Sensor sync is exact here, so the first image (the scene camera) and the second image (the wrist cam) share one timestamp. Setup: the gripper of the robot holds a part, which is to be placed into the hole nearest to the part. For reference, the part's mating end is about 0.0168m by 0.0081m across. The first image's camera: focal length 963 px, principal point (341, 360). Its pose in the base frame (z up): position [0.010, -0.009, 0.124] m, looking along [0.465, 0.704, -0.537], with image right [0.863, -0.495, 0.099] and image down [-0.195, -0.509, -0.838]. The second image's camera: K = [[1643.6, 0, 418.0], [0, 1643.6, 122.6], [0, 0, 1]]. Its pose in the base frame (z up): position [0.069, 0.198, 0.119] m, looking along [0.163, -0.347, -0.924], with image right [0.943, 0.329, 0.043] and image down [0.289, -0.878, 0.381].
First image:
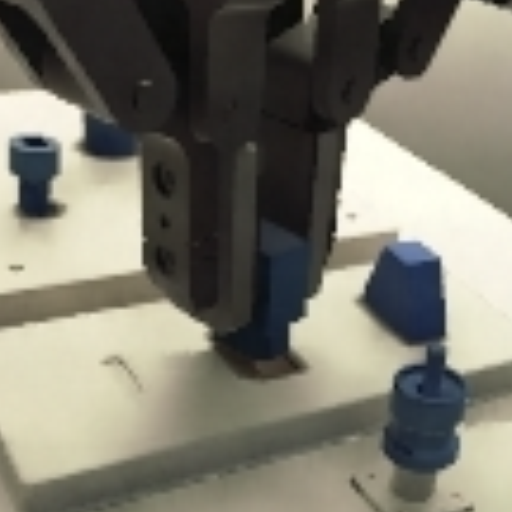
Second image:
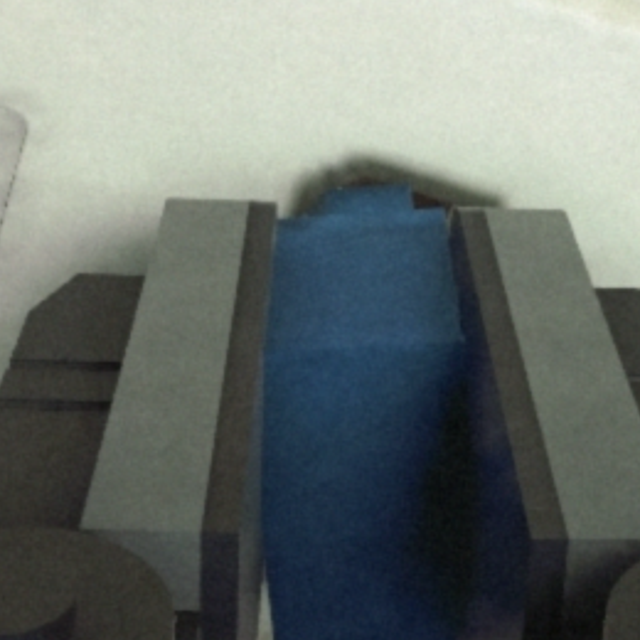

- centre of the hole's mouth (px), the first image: (253, 349)
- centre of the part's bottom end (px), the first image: (246, 343)
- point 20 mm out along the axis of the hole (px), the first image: (258, 264)
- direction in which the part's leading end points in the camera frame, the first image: [-0.09, 0.85, 0.53]
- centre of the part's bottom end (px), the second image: (361, 294)
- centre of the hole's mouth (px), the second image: (364, 311)
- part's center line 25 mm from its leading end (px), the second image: (366, 497)
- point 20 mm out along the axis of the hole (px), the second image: (368, 472)
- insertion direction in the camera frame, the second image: [-0.04, -0.38, 0.92]
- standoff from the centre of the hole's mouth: 1 mm
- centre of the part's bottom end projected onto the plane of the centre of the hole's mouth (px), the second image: (361, 289)
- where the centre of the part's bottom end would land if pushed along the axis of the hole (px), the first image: (246, 346)
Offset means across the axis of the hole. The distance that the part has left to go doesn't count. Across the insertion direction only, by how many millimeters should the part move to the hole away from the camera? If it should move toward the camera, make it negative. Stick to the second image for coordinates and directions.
+2 mm
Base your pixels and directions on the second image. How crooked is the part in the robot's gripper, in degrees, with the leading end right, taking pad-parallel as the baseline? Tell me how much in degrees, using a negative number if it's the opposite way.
0.3
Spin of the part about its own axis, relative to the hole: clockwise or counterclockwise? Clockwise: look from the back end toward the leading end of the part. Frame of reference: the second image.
counterclockwise
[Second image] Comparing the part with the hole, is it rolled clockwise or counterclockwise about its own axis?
counterclockwise
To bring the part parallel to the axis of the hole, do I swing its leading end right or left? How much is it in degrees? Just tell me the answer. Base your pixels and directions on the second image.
right, 0.1 degrees
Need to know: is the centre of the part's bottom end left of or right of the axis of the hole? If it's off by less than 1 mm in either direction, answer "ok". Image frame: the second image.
ok
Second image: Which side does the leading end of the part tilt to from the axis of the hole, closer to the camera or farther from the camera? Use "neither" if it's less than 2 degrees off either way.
neither
